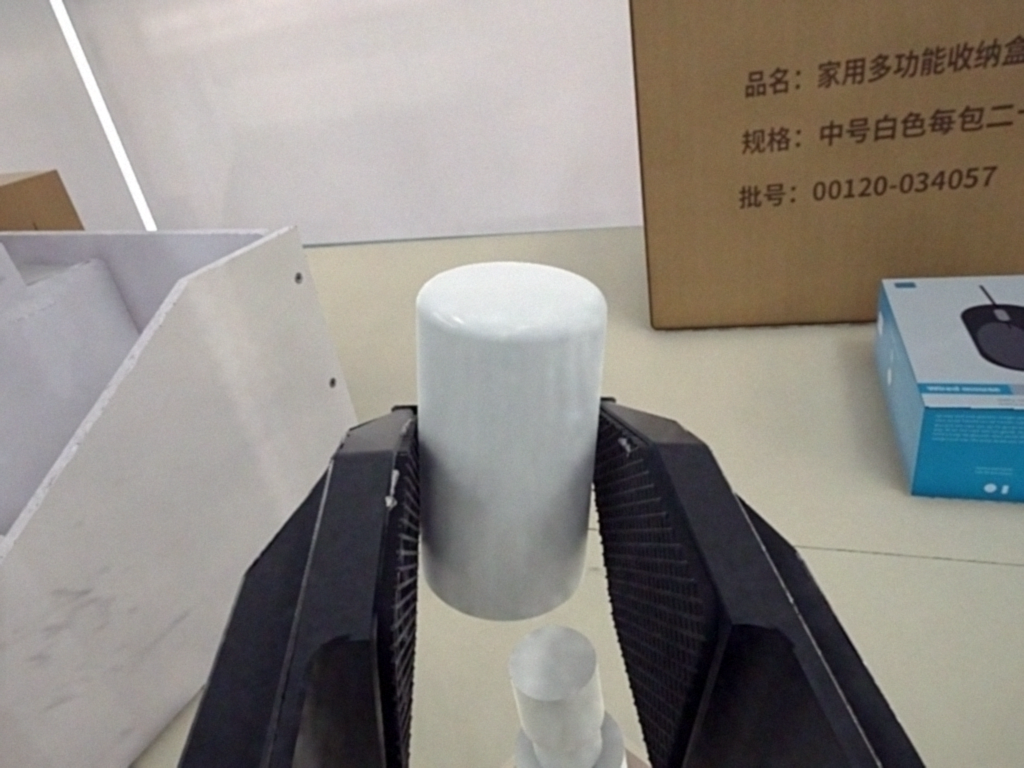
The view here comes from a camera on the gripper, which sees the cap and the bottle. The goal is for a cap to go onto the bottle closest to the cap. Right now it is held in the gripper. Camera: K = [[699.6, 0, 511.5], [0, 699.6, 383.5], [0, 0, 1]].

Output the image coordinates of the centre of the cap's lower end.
(503, 561)

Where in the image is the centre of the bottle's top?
(551, 657)

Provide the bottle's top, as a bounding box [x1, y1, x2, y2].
[507, 622, 596, 697]

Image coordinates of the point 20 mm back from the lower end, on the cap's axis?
(507, 446)

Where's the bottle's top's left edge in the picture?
(507, 667)

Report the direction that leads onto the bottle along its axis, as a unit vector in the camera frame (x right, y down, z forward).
[0.16, 0.86, 0.49]

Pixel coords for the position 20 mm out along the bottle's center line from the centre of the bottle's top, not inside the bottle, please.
(534, 567)

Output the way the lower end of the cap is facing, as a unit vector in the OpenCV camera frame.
[-0.03, 0.89, 0.46]

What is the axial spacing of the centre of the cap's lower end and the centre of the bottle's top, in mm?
22 mm

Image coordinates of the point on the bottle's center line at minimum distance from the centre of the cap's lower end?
(532, 559)

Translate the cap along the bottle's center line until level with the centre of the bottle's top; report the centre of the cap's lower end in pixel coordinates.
(524, 659)

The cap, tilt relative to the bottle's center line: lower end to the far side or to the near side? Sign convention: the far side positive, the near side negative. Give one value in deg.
-1

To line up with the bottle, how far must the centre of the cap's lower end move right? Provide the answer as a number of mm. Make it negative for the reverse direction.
4

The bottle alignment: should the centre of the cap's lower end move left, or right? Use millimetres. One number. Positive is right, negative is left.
4

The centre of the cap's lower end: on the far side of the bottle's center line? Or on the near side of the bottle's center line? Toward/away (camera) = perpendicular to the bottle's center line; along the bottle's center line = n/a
Far side

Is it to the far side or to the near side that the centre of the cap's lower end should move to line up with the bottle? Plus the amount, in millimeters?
Near side, 1 mm

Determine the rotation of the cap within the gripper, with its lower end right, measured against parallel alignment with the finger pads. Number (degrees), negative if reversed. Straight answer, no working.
1
